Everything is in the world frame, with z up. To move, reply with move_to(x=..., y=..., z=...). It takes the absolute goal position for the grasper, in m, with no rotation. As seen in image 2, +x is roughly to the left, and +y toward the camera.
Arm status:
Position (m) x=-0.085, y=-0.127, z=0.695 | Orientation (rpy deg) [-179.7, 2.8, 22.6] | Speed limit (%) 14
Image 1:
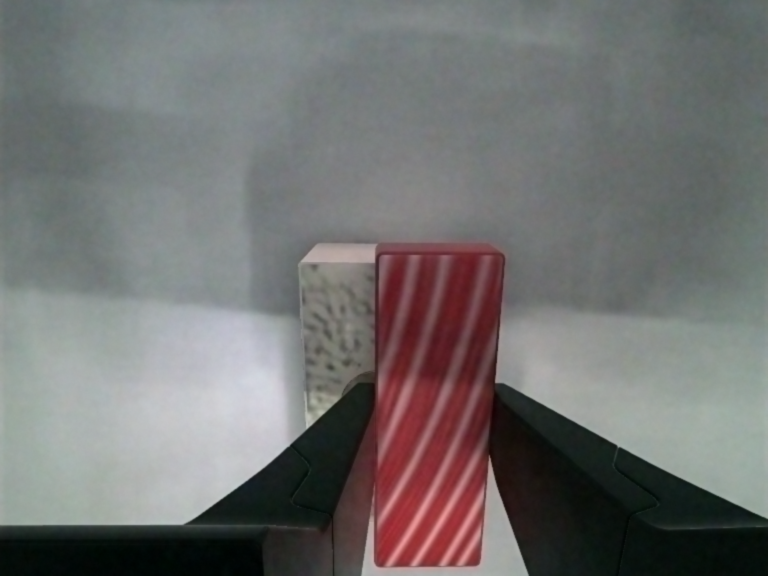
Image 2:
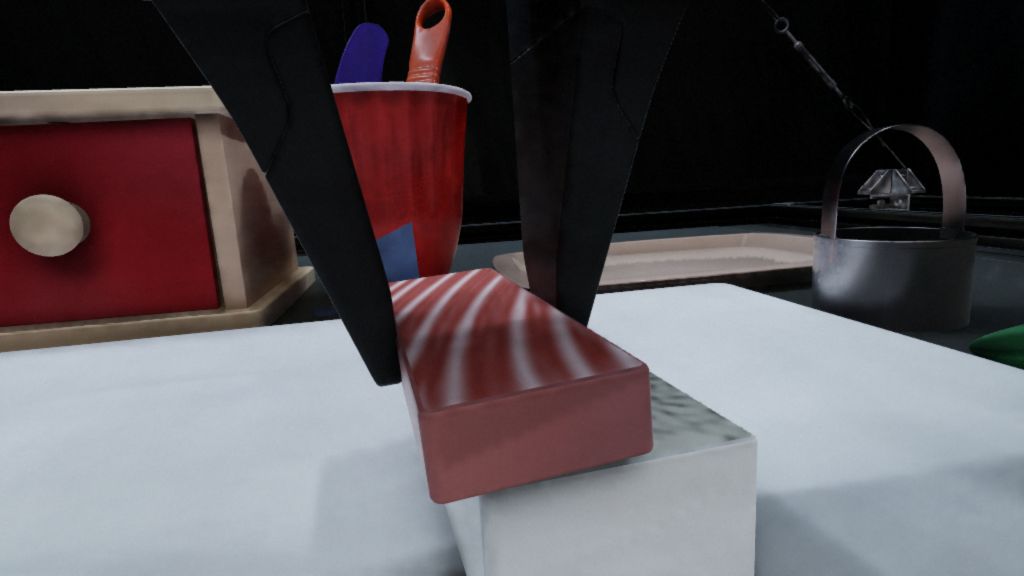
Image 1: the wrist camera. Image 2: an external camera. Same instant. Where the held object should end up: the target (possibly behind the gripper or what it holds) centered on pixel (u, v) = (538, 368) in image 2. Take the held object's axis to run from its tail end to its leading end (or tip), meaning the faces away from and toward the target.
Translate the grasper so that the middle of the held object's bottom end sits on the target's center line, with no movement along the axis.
move_to(x=-0.095, y=-0.134, z=0.695)
